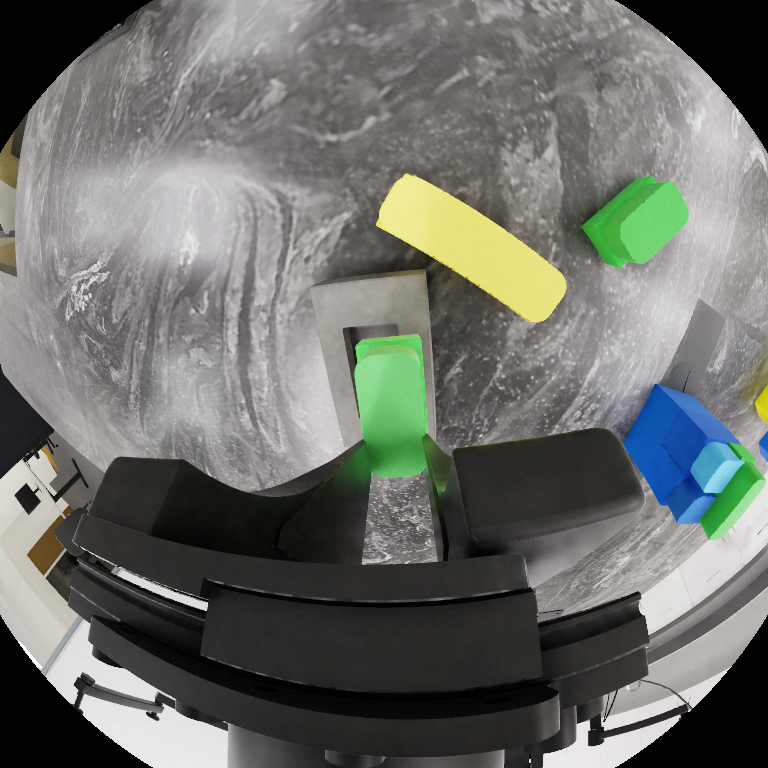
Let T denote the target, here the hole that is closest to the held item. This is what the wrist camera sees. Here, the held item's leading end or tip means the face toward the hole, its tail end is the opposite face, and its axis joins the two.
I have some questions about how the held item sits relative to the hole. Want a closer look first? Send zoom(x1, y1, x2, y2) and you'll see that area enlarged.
zoom(280, 280, 520, 520)
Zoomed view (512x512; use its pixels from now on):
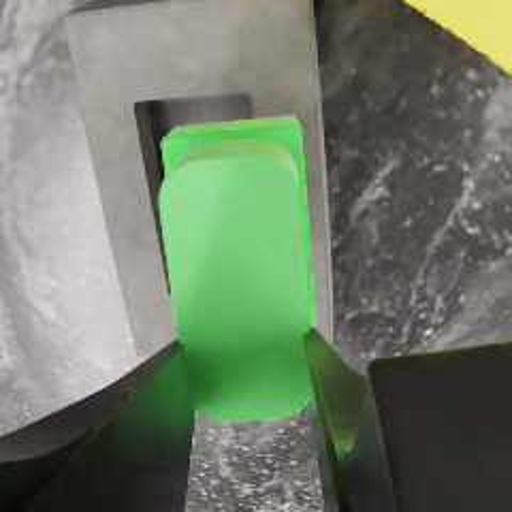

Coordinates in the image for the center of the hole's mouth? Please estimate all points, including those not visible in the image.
(206, 203)

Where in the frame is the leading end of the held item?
(247, 241)

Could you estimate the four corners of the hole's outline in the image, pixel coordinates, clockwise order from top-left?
(132, 101), (250, 92), (272, 295), (169, 296)

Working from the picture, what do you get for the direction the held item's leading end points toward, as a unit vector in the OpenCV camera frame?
[0.07, -0.28, 0.96]

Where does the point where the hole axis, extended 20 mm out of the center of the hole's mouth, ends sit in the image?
(192, 236)

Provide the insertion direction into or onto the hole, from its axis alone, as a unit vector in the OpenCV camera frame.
[0.16, -0.46, 0.87]

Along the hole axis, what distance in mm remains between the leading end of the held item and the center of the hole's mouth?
23.9 mm

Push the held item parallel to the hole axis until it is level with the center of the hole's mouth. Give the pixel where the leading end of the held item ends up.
(257, 201)

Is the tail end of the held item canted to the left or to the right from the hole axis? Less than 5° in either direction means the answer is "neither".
neither

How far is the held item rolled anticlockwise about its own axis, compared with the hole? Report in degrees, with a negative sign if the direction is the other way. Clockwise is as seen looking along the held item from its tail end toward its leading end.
0

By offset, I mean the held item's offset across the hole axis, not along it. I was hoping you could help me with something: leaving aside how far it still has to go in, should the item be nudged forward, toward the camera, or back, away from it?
back

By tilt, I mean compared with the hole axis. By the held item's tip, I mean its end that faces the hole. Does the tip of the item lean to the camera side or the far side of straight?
It leans to the far side, by 12°.

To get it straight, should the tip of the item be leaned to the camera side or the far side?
Lean it 12° to the camera side.
